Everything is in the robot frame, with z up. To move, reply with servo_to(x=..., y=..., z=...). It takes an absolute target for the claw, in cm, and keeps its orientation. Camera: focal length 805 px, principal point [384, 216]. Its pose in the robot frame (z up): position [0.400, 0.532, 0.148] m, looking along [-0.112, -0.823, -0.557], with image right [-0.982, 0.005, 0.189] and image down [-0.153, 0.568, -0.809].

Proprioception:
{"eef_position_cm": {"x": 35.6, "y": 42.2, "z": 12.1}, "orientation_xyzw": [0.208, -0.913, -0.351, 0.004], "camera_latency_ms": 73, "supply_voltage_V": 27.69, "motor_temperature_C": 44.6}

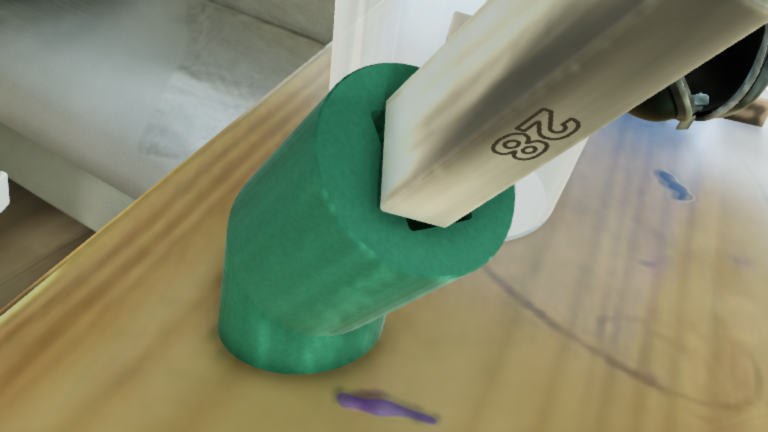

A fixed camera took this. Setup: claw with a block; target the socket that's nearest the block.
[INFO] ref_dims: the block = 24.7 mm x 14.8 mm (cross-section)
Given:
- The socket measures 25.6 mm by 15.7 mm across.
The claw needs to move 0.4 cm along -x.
servo_to(x=35.2, y=42.2, z=12.1)
